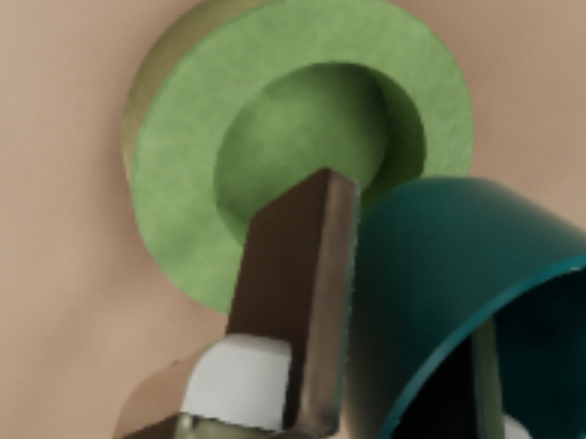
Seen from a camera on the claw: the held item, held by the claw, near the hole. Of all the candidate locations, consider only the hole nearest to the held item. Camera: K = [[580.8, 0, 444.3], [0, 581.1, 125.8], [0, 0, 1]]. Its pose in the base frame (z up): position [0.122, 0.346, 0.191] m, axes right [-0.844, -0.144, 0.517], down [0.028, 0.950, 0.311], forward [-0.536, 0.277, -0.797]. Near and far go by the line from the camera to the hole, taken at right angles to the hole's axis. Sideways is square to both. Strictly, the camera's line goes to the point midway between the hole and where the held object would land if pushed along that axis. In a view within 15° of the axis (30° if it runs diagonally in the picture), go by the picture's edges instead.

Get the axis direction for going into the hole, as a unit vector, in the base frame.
[0.00, 0.00, -1.00]
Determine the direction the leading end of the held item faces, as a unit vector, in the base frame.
[0.03, -0.13, -0.99]
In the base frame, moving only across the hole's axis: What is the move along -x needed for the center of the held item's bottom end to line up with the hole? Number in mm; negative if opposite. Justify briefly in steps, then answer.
Move right ≈ -0.1 mm, along [-0.72, -0.70, 0.00]
Move to the far side ≈ -12.7 mm, along [-0.70, 0.72, 0.00]
x: -0.1 × -0.72 + -12.7 × -0.7 = 9.0 mm
So: -9.0
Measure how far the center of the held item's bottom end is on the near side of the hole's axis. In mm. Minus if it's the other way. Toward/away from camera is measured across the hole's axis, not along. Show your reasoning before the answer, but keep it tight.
Leading end at [413, 255], hole at [329, 169]
Gap along the axis ≈ 34.1 mm
Pushed straight in, it lands at [356, 196]
Its miss has a component of 38.2 px to the far side
Scale that way ≈ 3.01 px/mm
Offset = 38.2 / 3.01 = 12.7 mm
So: -12.7
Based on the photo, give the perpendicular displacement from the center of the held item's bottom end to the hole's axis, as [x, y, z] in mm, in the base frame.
[9.0, -9.0, 0.0]
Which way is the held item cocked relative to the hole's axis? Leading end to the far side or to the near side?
near side
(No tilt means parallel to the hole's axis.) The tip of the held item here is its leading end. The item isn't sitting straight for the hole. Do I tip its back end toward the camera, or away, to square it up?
Toward
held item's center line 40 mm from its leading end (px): [515, 382]
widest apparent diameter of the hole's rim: 226 px
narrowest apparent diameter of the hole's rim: 191 px
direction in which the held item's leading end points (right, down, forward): [-0.52, -0.43, 0.74]
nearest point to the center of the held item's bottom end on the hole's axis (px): [384, 225]
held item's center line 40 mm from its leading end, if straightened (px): [516, 361]
